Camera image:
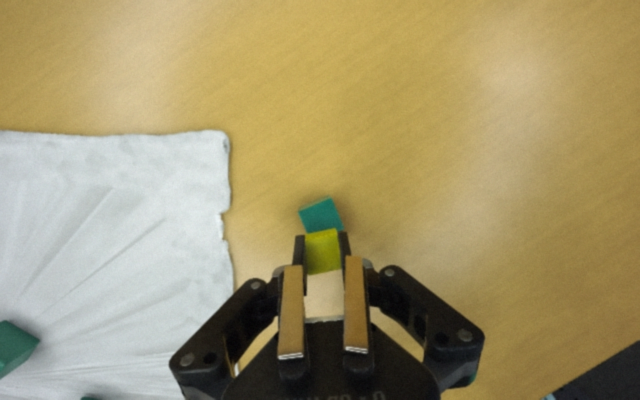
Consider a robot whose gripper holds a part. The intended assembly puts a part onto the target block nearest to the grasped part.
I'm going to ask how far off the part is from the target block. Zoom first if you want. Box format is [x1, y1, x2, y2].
[270, 150, 400, 280]
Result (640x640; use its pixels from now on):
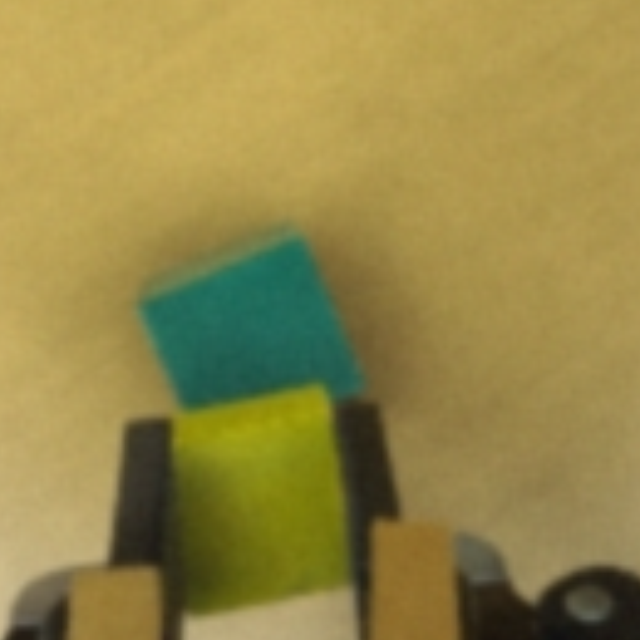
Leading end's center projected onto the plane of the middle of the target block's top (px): (251, 448)
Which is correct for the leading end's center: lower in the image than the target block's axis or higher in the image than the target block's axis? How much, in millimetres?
Lower, 16.7 mm
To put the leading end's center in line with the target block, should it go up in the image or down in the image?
Up
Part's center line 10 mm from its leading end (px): (258, 504)
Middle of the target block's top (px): (252, 348)
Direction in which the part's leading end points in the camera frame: [-0.01, -0.16, 0.99]
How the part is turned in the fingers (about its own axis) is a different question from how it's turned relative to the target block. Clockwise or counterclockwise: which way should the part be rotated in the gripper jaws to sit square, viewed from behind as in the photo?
Clockwise
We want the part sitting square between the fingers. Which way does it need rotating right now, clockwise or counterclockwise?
It needs rotating clockwise, by 6°.
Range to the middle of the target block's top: 23.9 cm
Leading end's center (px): (257, 482)
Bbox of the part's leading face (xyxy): [155, 382, 357, 580]
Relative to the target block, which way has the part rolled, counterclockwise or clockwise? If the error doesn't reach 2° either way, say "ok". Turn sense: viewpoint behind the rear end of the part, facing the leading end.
Clockwise
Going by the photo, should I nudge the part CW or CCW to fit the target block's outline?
Nudge it 11° CCW.
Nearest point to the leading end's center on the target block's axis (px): (257, 373)
